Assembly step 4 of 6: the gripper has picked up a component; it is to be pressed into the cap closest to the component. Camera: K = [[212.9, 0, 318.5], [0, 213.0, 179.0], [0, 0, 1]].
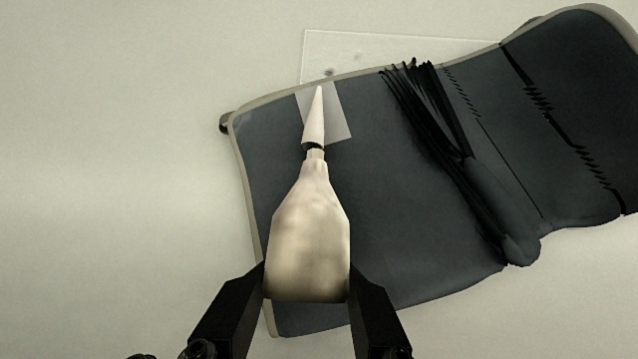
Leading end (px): [315, 153]
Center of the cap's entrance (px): [312, 147]
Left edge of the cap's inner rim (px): [302, 146]
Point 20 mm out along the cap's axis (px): [308, 174]
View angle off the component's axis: 56 degrees
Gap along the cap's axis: 5.4 mm
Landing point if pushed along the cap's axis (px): [316, 145]
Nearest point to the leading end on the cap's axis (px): [311, 154]
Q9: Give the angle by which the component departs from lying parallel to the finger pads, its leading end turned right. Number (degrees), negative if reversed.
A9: 1
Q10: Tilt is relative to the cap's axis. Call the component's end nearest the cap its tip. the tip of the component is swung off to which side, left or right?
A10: left
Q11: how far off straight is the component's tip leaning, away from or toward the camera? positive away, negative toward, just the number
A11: +8°
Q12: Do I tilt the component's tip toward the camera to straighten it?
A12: Yes.
